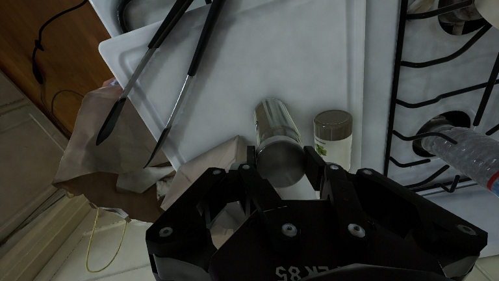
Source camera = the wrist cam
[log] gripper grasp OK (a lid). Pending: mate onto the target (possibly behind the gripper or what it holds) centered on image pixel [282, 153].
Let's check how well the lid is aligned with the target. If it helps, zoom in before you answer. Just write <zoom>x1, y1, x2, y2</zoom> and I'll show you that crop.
<zoom>220, 100, 320, 200</zoom>
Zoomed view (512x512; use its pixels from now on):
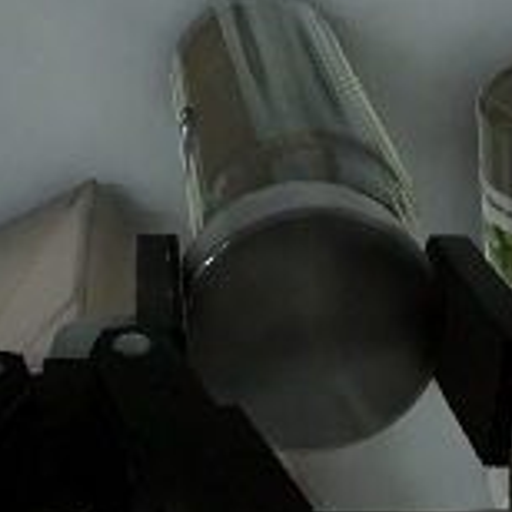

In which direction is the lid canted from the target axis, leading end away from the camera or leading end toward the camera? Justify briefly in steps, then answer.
If it were straight, the lid would be seen about 39° from end-on
It's seen about 26° from end-on
Its back end leans 39 - 26 = 13° toward the camera, so its leading end points away from the camera
So: Away

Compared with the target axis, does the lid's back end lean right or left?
Right
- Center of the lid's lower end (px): (299, 303)
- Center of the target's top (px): (319, 272)
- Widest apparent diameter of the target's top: 217 px
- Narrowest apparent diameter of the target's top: 172 px
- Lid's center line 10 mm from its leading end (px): (309, 328)
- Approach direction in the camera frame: [-0.04, -0.52, 0.85]
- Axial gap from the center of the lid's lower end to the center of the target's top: 7.2 mm
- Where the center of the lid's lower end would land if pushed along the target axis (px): (292, 279)
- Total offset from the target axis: 4.9 mm
